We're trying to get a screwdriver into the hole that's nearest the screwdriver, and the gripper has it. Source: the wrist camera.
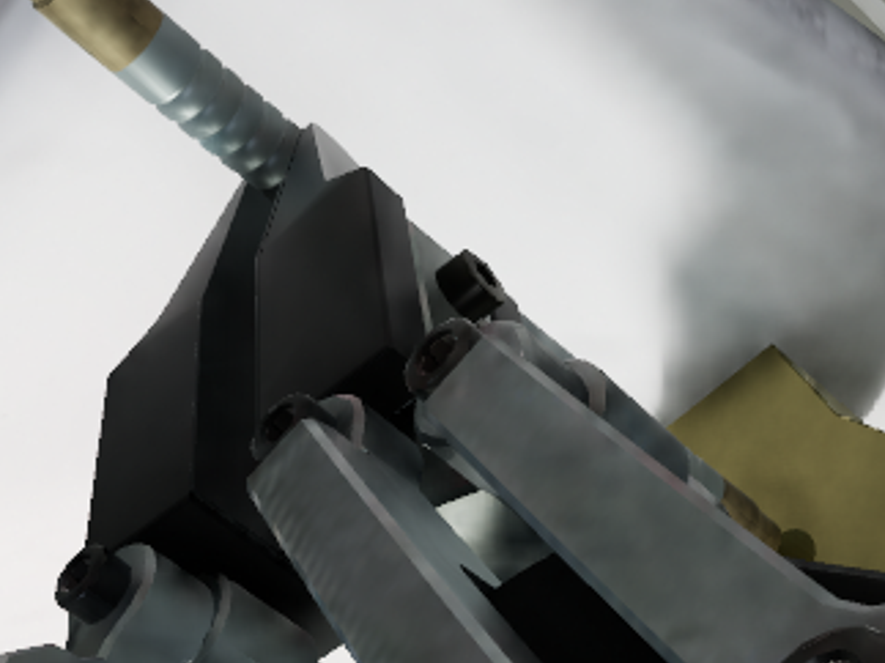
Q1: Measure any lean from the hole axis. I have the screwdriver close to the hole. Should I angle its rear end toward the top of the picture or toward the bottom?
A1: Bottom
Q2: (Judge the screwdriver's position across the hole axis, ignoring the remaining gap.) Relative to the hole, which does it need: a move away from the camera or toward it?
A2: toward
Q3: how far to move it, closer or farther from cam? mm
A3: closer, 3.3 mm
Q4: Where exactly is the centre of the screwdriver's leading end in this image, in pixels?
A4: (764, 545)
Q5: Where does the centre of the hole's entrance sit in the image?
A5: (787, 559)
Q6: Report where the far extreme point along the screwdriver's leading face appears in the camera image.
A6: (748, 535)
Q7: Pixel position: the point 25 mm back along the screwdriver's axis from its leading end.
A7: (671, 474)
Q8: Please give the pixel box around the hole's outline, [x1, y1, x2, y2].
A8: [759, 529, 815, 589]
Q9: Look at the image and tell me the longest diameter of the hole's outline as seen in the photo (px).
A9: 66
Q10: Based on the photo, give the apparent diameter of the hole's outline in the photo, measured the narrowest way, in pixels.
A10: 49
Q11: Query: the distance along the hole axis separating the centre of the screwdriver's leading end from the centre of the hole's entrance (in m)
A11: 0.0022
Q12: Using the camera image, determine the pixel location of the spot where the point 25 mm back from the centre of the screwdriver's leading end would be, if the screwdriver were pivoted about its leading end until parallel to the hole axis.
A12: (667, 479)
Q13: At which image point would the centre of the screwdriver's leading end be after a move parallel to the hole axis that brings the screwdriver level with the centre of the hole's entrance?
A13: (771, 551)
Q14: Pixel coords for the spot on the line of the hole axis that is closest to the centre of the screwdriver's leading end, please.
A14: (779, 553)
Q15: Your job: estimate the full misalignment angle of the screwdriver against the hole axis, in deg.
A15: 2
